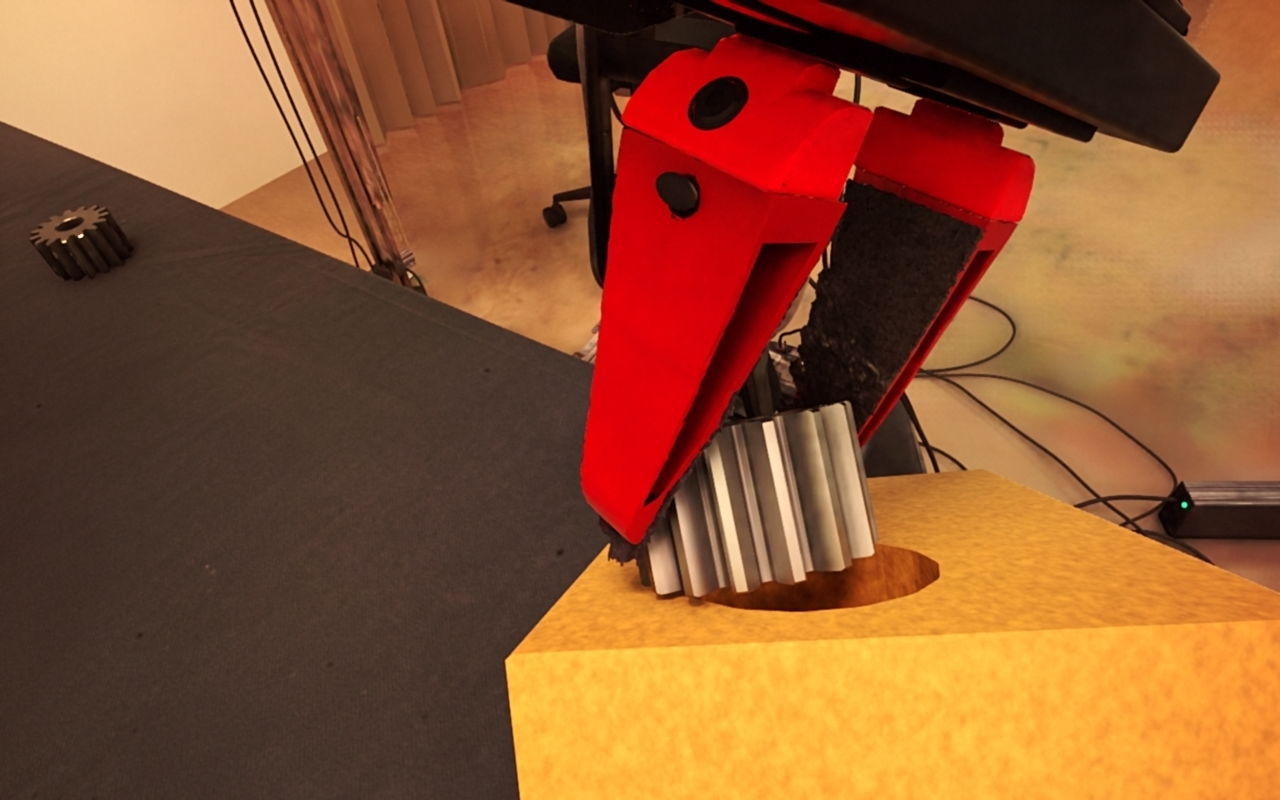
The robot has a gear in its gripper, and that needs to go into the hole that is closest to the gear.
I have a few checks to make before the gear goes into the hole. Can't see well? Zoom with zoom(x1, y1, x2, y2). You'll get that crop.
zoom(460, 180, 1070, 790)
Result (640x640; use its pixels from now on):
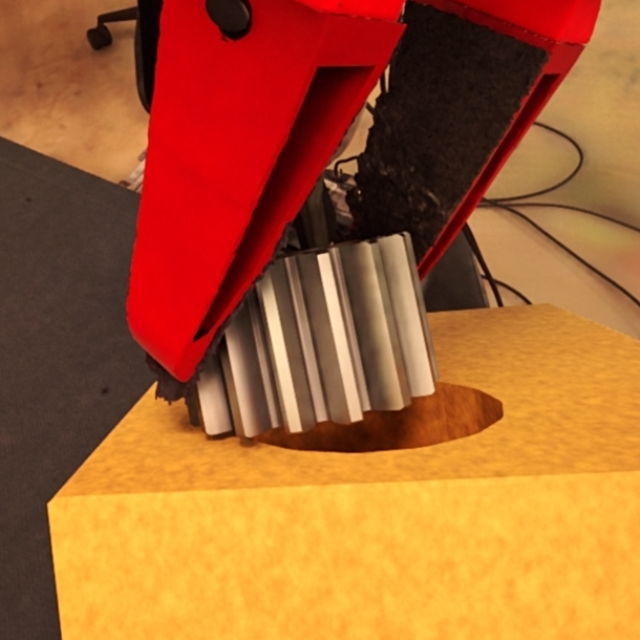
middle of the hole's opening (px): (362, 410)
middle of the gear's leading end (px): (313, 400)
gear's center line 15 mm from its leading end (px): (295, 314)
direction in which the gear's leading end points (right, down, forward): [0.20, 0.98, -0.04]
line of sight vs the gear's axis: 78°
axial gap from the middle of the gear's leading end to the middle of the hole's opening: 2.4 mm
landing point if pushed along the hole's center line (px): (314, 414)
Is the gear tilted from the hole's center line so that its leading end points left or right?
right
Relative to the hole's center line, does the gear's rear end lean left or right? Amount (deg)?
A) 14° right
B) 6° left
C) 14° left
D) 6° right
B
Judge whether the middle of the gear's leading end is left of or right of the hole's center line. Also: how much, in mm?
8.1 mm left
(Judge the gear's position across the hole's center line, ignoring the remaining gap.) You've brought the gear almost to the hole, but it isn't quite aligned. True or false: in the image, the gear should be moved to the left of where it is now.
False
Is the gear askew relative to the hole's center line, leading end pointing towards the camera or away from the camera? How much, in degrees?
2° towards
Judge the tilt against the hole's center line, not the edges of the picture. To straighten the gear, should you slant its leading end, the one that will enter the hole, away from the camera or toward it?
away
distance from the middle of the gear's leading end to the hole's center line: 8.2 mm
